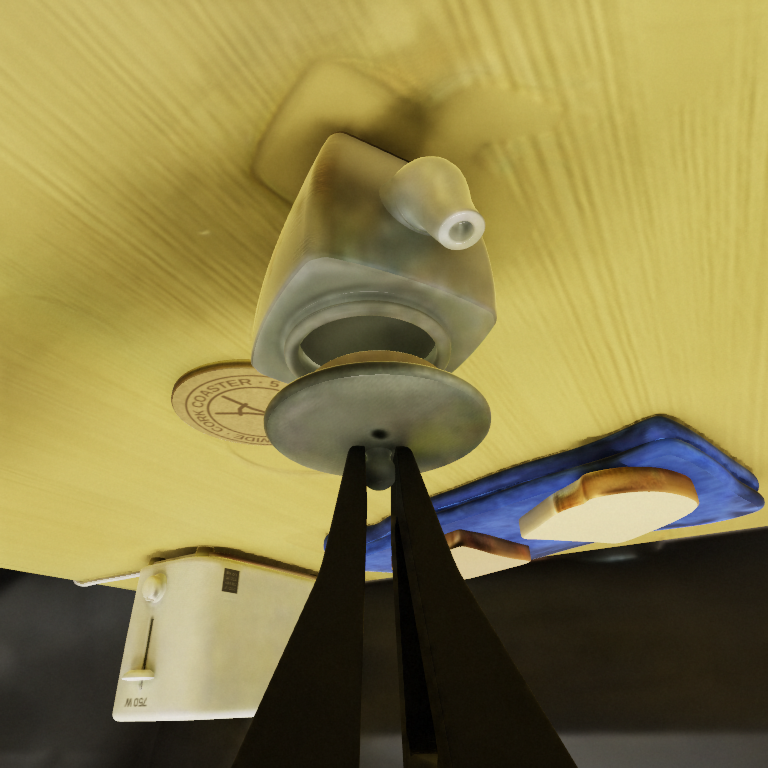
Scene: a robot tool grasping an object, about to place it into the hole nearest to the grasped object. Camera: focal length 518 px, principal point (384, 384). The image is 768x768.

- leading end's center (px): (377, 391)
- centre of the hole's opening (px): (368, 361)
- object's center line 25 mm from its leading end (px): (379, 481)
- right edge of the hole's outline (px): (439, 360)
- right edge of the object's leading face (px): (447, 389)
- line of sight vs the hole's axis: 56 deg
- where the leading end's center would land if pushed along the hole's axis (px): (376, 343)
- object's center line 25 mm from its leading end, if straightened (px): (378, 482)
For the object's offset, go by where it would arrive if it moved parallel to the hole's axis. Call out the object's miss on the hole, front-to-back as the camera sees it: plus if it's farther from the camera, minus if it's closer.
-9 mm
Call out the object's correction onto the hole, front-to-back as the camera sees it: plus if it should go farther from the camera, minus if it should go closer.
+9 mm
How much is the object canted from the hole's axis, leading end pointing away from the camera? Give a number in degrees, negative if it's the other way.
+1
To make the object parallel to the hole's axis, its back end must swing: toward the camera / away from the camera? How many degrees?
away, 1 deg
